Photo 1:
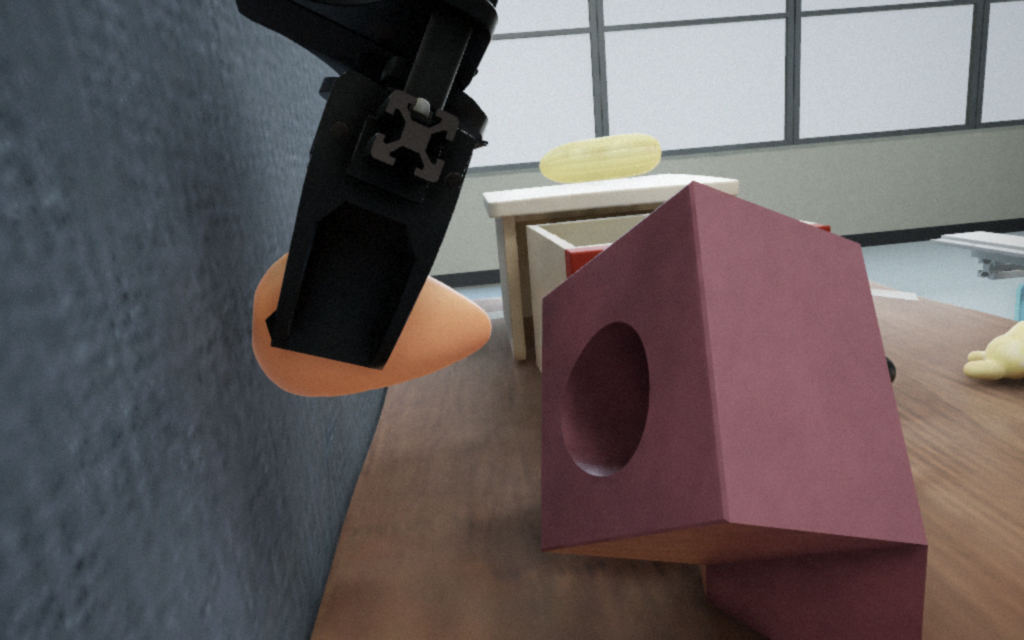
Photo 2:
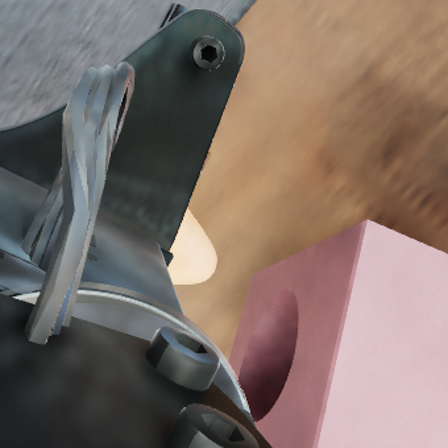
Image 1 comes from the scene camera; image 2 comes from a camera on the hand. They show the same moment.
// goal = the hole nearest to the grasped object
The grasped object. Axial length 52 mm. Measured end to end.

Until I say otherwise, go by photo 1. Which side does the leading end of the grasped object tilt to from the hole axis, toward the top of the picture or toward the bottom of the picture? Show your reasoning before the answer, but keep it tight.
Leading end at (490,328)
50 mm back along its center line: (265,321)
If it were straight, that would be at (272,278)
The difference has a component of 42.5 px toward the bottom of the picture
At about 4.79 px/mm, that's 42.5 / 4.79 = 8.9 mm
Its back end leans asin(8.9 / 50) = 10° that way, so its leading end points toward the top of the picture
Answer: up

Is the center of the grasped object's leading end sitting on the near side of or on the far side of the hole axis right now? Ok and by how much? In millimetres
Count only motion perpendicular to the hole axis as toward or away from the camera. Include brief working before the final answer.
Photo 1: leading end at (490,328), hole at (602,399)
Photo 2: leading end at (214,271), hole at (267,355)
Let g be the gap along the axis, d the offset away from photo 1's camera, and s the offset downward in photo 1
s ≈ -10.6 mm
In photo 1 it looks 28.7 mm out along the axis: 0.84 g + 0.54 d + 0.02 s = 28.7
In photo 2 it looks -13.7 mm across the axis (down is positive): -0.98 d - 0.21 s = -13.7
Solving: g = 24.0 mm, d = 16.3 mm
Answer: far side, 16.3 mm

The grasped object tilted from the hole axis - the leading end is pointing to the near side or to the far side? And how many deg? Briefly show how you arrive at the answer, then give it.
If it were straight, the grasped object would be seen about 68° from end-on
It's seen about 72° from end-on
Its back end leans 72 - 68 = 4° to the far side, so its leading end points to the near side
Answer: near side, 4°
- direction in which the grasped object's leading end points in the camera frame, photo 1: [0.94, 0.04, 0.33]
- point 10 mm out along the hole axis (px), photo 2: (231,341)
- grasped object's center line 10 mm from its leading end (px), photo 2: (177,251)
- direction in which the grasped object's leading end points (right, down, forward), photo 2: [0.88, 0.46, -0.08]
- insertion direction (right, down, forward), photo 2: [0.91, 0.39, 0.10]
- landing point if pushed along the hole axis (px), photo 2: (303,308)
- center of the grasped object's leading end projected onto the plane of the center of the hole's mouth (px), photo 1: (576,348)
